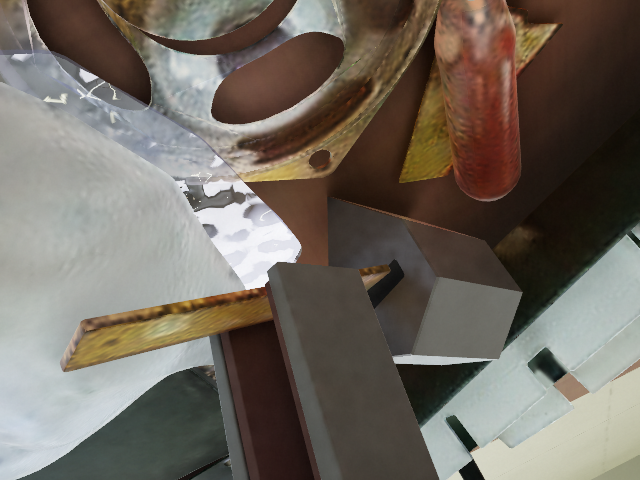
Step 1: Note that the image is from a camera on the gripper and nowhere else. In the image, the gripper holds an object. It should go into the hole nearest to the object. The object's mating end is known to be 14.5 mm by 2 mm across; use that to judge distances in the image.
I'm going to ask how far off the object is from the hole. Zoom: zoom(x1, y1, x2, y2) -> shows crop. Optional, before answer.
zoom(200, 140, 520, 460)
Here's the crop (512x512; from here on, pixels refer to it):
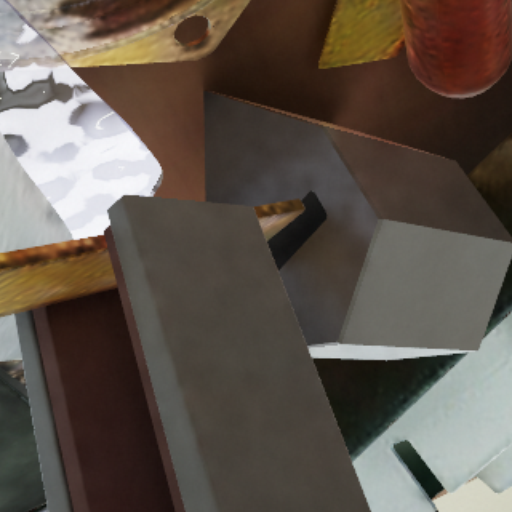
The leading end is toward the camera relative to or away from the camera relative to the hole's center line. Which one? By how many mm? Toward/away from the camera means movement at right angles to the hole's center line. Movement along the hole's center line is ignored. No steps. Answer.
away, 0.5 mm
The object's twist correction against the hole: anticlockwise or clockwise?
The twist correction is anticlockwise.
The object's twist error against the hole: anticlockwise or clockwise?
The twist error is clockwise.
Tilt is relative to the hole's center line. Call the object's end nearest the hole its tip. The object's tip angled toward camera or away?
away
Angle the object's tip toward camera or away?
toward
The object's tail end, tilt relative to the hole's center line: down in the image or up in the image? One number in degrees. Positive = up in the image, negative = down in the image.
-14
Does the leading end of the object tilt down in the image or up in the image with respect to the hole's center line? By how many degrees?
up, 14 degrees
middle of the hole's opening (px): (284, 242)
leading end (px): (276, 226)
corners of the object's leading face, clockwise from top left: (244, 243), (303, 196), (310, 208), (250, 255)
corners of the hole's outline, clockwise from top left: (312, 188), (328, 216), (257, 293), (243, 265)
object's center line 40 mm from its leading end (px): (68, 273)
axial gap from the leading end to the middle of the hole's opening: 1.6 mm
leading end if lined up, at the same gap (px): (276, 241)
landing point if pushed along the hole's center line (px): (283, 227)
